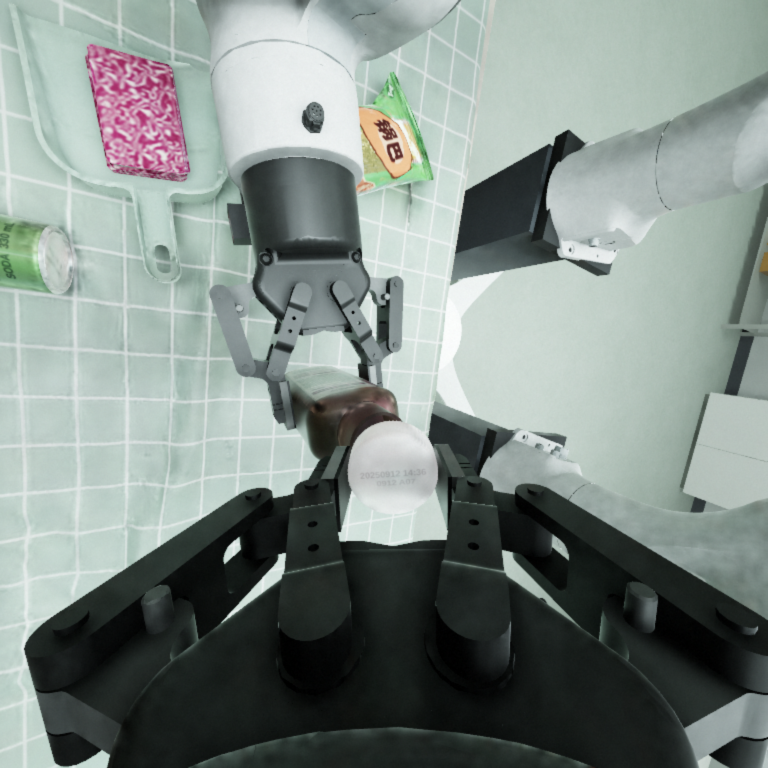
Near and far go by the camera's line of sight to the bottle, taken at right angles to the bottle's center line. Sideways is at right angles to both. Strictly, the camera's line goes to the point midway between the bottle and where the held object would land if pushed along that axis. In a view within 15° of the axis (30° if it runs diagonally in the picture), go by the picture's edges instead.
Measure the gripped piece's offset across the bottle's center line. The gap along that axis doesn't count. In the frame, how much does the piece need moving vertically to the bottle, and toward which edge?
2.3 mm, toward the top edge
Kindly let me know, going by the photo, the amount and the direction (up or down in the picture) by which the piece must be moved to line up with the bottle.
Up, 2.3 mm
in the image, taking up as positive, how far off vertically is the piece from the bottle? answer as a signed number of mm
-2.3 mm
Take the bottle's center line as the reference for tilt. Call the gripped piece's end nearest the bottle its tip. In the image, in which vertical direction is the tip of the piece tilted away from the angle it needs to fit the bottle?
Up
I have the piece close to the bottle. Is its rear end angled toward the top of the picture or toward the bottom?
Bottom
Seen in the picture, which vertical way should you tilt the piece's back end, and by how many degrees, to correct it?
Up, 21.3°
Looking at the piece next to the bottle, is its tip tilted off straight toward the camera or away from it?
Its tip is tilted off away from the camera.
